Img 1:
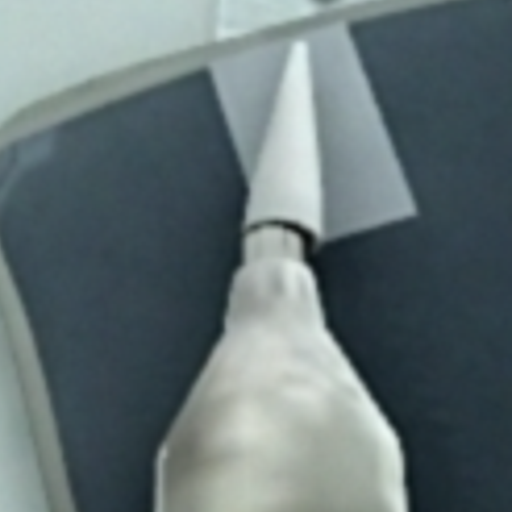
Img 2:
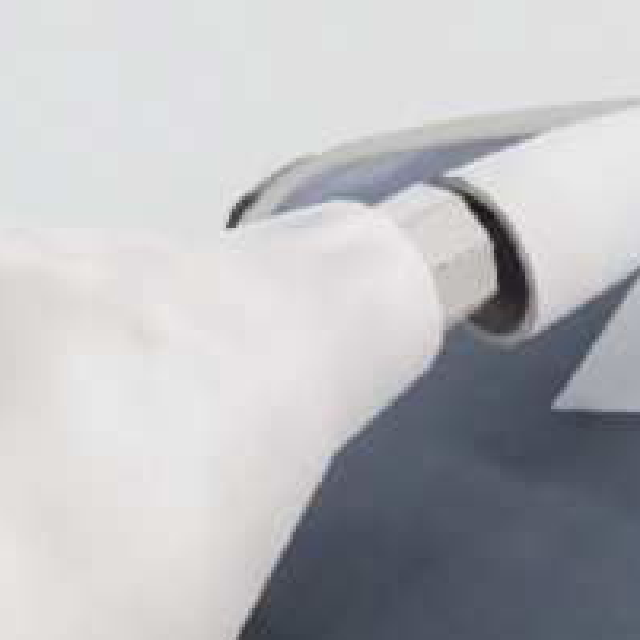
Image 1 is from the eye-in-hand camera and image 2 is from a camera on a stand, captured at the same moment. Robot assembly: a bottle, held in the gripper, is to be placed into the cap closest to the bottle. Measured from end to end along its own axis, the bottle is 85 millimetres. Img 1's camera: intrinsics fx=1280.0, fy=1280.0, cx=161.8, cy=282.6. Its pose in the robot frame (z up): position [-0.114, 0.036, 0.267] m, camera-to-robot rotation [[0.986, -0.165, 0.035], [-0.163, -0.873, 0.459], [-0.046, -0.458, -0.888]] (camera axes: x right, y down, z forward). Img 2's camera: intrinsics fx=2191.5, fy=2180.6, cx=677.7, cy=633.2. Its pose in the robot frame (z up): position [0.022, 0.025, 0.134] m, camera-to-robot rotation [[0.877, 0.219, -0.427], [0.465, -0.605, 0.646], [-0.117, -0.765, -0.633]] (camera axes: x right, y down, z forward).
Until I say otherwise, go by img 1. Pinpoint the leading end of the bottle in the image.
(272, 242)
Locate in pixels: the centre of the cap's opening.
(281, 240)
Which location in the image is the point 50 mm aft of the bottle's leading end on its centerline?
(279, 475)
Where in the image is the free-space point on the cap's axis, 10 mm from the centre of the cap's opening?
(277, 283)
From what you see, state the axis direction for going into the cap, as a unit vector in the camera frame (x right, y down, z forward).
[0.12, -0.86, 0.50]
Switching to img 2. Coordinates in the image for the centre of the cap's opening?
(475, 262)
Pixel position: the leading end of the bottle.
(446, 248)
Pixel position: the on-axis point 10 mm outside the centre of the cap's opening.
(384, 308)
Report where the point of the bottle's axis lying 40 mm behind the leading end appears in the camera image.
(75, 455)
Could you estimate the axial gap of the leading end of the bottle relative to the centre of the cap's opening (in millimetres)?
1 mm
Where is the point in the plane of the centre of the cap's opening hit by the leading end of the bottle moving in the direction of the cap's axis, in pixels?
(459, 242)
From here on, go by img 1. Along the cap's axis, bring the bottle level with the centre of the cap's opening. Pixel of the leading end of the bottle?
(272, 236)
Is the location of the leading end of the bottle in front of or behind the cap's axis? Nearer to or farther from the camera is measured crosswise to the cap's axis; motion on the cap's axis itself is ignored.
in front
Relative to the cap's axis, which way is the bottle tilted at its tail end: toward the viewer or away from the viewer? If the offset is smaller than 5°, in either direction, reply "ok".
ok
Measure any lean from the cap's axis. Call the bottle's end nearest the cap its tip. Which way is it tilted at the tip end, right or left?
left
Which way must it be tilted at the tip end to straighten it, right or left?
right
